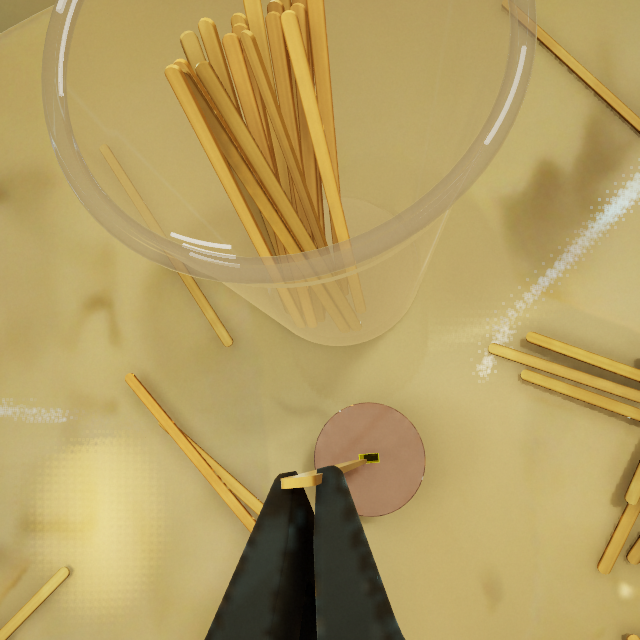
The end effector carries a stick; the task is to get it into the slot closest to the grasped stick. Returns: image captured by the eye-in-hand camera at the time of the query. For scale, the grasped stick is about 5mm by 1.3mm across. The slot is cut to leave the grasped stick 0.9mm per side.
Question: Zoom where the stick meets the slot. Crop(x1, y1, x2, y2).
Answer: crop(320, 420, 420, 520)
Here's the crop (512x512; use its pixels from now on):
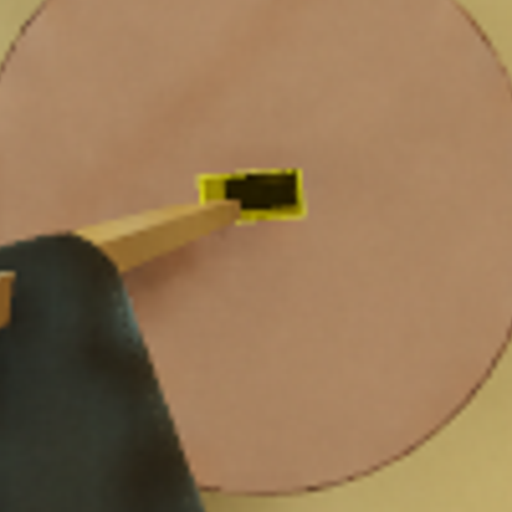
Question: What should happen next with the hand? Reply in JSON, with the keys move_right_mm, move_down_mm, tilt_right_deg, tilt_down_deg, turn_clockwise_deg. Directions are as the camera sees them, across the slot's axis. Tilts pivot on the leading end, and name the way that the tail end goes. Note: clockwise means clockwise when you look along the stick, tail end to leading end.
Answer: {"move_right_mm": 3.1, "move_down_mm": -1.0, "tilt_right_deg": 1, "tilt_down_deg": 0, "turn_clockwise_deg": 1}
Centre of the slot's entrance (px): (251, 196)
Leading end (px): (206, 211)
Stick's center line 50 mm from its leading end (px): (147, 231)
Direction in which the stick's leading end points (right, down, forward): [0.13, 0.22, 0.97]
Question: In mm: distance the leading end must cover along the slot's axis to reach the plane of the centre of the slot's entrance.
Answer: Unclear from nearly end-on: roughly 0 to 11 mm. A side view would help.
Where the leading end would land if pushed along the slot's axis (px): (208, 210)
